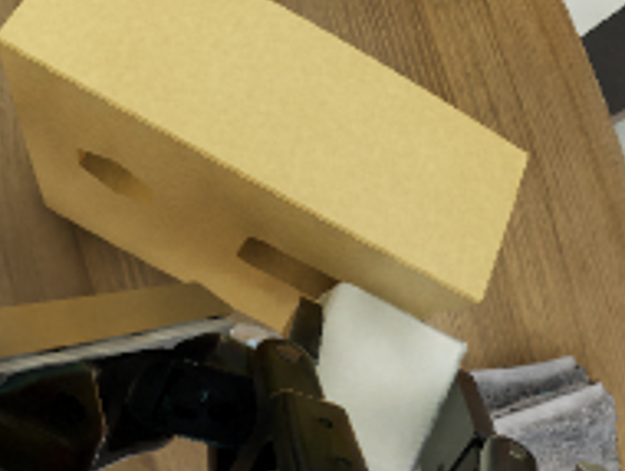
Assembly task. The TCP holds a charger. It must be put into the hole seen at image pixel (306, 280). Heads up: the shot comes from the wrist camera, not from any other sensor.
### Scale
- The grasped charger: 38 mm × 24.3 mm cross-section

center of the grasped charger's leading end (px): [393, 316]
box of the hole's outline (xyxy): [231, 234, 389, 318]
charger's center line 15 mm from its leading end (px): [371, 367]
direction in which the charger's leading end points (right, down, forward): [0.39, -0.84, 0.37]
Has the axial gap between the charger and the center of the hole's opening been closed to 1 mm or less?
yes
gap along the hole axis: 0.2 mm
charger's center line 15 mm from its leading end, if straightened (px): [372, 368]
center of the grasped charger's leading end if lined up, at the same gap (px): [306, 281]
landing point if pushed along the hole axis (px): [393, 315]
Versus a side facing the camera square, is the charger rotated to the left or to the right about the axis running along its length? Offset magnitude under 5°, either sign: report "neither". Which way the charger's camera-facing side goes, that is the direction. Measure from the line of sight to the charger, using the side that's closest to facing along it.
right
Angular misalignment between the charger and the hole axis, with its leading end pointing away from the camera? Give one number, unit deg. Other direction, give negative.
-1.1
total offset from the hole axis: 24.9 mm
